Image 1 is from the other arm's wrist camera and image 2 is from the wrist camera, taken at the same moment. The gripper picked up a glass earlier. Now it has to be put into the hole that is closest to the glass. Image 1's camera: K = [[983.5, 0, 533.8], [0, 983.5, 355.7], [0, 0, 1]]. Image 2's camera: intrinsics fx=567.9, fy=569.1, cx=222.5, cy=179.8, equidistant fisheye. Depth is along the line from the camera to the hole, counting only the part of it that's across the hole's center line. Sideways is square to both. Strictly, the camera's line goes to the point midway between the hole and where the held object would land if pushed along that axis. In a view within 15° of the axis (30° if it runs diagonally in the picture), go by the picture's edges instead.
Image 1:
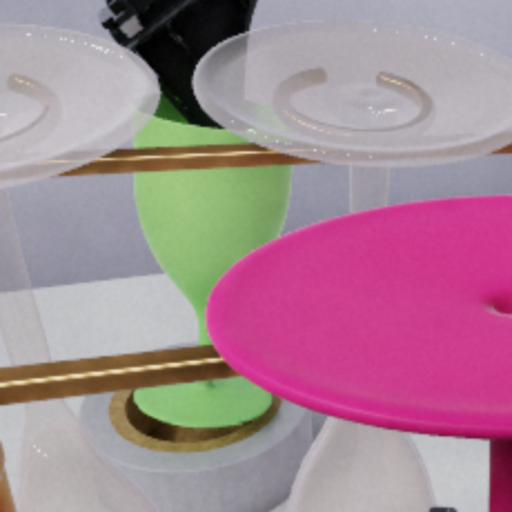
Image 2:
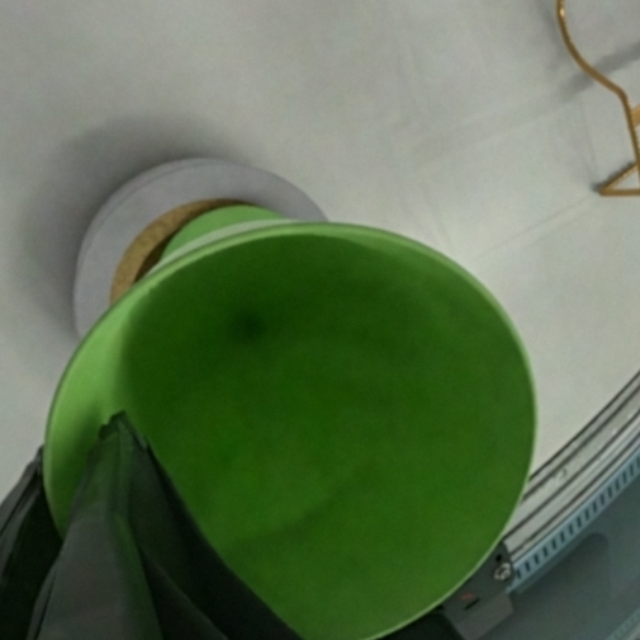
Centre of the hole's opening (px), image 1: (197, 399)
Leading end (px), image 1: (204, 397)
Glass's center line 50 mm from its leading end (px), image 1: (208, 318)
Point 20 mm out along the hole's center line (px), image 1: (193, 372)
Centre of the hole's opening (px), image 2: (218, 306)
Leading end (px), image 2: (241, 292)
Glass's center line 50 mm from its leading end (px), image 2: (250, 318)
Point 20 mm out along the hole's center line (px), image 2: (228, 319)
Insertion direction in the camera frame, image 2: [-0.22, -0.07, 0.97]
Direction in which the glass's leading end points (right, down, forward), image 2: [-0.04, 0.01, 1.00]
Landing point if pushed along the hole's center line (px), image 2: (235, 287)
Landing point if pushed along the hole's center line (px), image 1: (206, 409)
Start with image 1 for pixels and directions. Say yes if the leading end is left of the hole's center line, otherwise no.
No
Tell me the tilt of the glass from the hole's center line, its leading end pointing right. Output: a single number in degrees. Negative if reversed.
-9
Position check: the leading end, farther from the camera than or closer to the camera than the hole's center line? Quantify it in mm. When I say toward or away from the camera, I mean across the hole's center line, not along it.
Closer, 11 mm
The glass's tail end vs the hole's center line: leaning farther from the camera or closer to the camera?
Farther
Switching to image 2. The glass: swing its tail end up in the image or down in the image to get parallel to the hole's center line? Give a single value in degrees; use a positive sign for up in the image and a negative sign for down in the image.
-5
